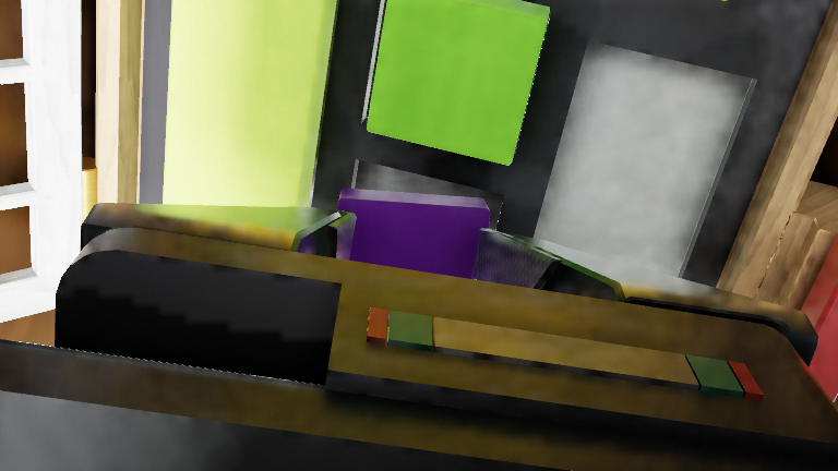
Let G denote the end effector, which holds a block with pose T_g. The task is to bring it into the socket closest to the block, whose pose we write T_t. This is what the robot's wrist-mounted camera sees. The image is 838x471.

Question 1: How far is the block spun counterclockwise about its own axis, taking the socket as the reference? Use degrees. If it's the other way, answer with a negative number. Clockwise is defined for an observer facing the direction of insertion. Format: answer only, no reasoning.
7

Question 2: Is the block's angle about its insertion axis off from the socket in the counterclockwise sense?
Yes.

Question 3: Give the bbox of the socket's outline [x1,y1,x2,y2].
[335, 158, 505, 320]

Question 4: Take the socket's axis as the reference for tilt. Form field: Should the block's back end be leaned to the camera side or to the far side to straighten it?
The back end should be leaned 18° to the far side.

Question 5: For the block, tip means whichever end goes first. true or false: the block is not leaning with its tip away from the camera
false

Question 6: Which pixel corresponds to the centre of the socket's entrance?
(416,242)

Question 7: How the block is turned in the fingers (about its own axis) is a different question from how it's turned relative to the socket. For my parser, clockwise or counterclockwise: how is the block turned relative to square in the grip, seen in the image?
counterclockwise

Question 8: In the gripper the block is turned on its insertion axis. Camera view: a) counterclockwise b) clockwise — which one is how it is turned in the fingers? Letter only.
a

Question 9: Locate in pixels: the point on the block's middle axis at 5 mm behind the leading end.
(408,268)

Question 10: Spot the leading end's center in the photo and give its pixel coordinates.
(407,261)

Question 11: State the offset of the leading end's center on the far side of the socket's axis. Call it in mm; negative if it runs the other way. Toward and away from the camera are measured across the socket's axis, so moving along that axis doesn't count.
-0.4

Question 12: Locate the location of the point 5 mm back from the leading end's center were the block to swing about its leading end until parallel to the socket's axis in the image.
(402,274)

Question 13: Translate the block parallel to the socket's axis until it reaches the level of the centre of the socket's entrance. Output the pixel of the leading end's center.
(416,240)
